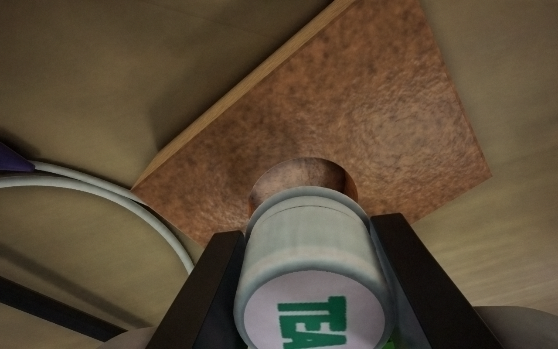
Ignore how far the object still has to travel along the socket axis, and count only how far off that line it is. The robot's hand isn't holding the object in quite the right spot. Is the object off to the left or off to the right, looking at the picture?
It's off to the left.
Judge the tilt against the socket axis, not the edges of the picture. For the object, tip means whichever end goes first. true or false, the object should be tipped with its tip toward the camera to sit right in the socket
true
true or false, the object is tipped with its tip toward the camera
false
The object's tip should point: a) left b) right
a
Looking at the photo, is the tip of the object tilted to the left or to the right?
To the right.
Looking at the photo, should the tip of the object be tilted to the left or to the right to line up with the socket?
To the left.
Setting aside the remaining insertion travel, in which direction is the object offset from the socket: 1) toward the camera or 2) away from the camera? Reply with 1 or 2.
1
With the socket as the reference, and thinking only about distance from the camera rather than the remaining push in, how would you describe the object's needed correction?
Further from the camera
